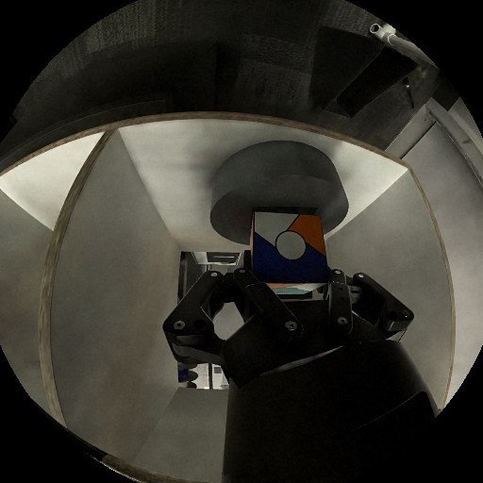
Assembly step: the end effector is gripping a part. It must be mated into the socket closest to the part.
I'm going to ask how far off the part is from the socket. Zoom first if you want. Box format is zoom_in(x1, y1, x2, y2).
zoom_in(190, 160, 330, 300)
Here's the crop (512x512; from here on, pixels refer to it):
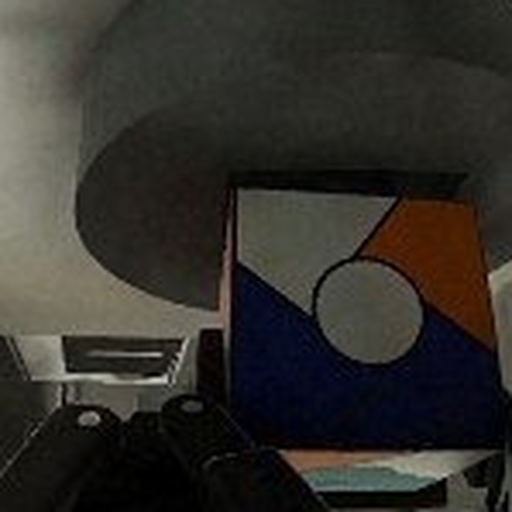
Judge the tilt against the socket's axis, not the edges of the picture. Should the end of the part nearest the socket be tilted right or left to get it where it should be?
left
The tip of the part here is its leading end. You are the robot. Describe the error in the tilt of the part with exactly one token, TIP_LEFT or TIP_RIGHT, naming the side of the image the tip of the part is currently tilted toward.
TIP_RIGHT
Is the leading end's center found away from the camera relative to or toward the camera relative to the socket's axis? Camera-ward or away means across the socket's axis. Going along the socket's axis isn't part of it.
Toward
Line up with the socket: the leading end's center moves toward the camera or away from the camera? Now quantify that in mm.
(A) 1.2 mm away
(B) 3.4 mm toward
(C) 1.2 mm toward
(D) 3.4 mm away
D
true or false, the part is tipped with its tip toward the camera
false
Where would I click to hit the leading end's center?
(334, 252)
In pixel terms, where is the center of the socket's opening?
(332, 229)
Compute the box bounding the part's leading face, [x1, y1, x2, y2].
[219, 184, 476, 301]
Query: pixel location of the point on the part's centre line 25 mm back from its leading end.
(339, 343)
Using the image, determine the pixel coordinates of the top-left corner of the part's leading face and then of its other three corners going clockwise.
(232, 184), (476, 201), (406, 301), (219, 294)
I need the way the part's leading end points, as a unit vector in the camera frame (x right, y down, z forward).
[0.04, -0.91, 0.41]
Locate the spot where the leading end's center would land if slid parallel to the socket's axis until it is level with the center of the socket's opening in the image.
(331, 224)
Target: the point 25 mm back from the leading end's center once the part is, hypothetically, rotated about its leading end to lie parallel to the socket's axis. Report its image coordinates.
(344, 344)
